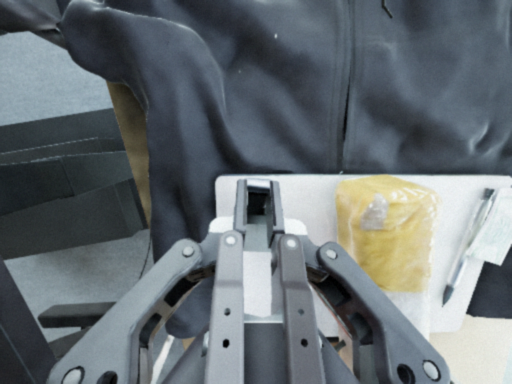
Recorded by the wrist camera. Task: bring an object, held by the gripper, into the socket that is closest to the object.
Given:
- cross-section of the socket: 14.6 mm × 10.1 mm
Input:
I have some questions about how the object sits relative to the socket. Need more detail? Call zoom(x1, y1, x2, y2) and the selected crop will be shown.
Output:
zoom(200, 140, 300, 240)
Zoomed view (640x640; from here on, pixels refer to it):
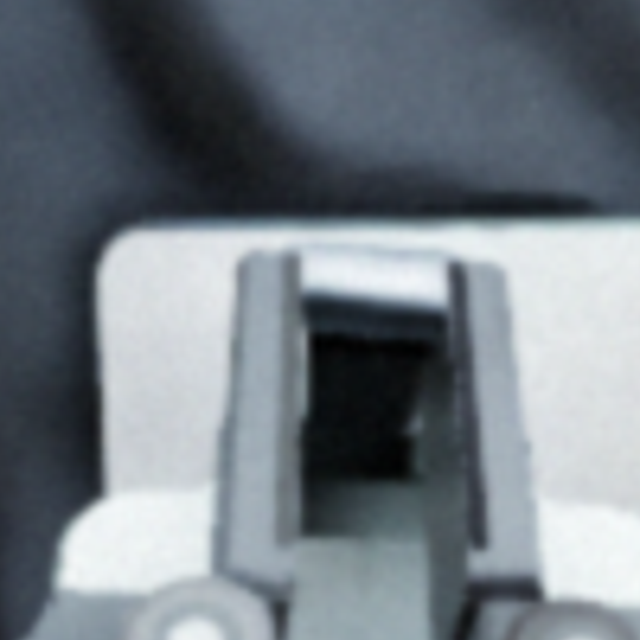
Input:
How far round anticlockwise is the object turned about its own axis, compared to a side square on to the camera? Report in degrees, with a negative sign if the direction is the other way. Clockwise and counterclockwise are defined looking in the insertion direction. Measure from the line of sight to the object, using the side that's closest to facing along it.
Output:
3
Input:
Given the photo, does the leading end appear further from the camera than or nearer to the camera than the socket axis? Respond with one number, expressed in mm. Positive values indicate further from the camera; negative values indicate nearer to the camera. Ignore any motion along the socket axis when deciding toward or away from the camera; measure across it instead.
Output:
4.7
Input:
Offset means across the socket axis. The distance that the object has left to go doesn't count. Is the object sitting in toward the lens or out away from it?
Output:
out
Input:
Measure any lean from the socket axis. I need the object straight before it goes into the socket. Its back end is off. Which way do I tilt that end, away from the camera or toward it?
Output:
Away from the camera.
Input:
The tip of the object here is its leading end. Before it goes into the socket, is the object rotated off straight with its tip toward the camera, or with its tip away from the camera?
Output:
It's rotated with its tip away from the camera.
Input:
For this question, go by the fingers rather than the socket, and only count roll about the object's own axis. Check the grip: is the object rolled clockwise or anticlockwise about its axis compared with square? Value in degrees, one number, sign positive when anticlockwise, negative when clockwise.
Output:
-2
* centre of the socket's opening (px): (353, 448)
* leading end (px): (362, 401)
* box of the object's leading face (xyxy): [302, 366, 420, 438]
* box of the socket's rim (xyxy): [286, 417, 420, 481]
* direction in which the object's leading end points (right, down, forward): [-0.05, 0.55, 0.83]
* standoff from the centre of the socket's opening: 3.1 mm
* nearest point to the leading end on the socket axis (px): (355, 427)
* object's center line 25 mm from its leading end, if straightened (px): (381, 208)
